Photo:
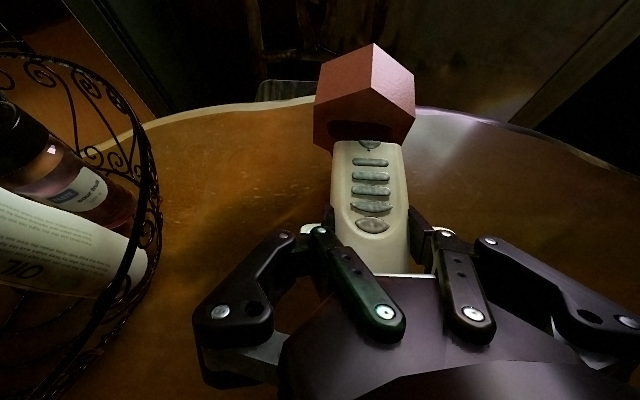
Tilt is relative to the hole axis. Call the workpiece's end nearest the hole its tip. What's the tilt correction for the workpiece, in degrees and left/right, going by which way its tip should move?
5° right
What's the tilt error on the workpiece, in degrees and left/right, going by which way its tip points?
5° left
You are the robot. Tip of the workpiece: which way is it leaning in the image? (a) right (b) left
b
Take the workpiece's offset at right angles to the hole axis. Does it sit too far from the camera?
No.
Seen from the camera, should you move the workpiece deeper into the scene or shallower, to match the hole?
Deeper
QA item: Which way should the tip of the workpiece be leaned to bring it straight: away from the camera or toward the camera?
The tip should be leaned 4° away from the camera.
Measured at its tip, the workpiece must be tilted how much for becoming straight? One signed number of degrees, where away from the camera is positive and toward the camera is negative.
+4°
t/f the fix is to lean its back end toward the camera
true
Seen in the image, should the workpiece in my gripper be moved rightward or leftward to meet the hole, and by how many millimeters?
Leftward, 6 mm
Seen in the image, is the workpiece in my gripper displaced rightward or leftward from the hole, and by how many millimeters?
Rightward, 6 mm
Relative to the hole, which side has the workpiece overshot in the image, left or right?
Right
